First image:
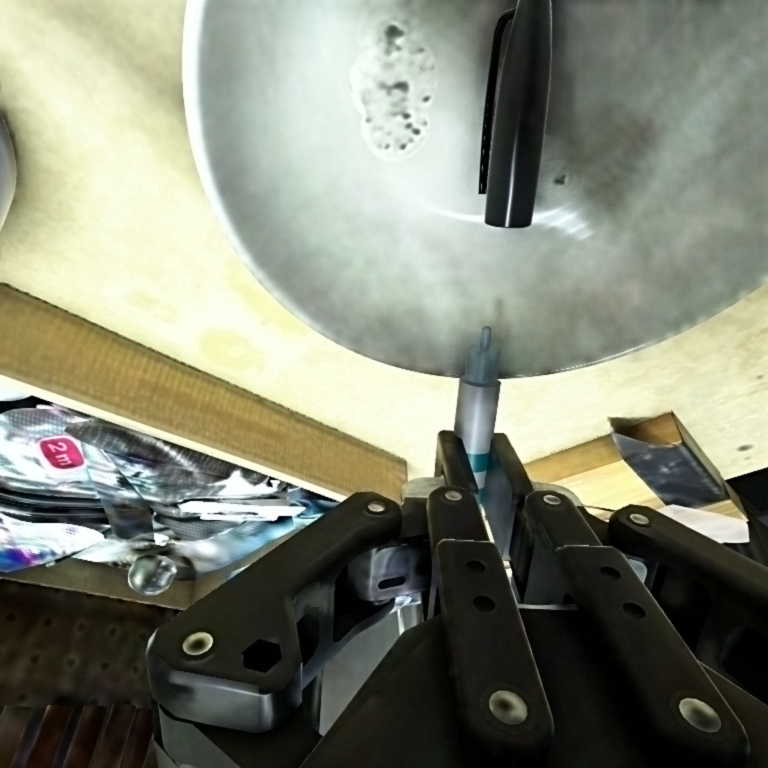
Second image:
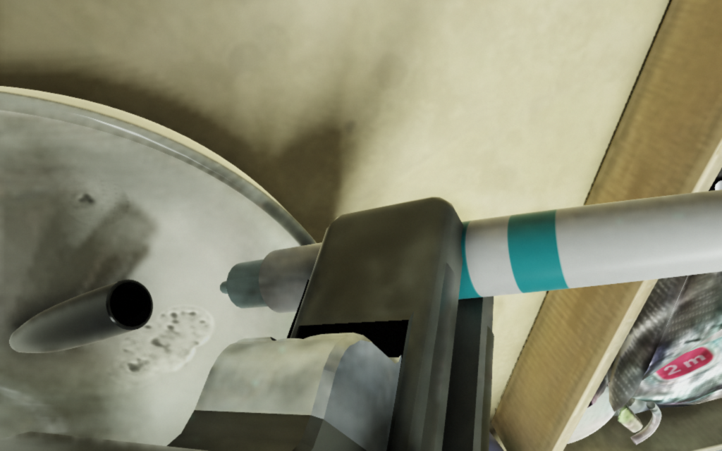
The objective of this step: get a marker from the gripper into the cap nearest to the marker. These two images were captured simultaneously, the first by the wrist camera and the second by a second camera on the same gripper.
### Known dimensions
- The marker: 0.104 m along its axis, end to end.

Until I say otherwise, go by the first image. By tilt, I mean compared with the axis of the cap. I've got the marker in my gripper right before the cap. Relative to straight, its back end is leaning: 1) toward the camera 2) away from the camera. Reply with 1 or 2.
1
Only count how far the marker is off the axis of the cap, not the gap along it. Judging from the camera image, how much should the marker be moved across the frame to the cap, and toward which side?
2.3 mm toward the right
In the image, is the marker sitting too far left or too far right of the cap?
Left
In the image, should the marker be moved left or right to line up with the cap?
Right
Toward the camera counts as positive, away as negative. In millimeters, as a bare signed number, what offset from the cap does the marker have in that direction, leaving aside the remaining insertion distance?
1.9
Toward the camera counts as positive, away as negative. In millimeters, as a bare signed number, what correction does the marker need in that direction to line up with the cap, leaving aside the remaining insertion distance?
-1.9
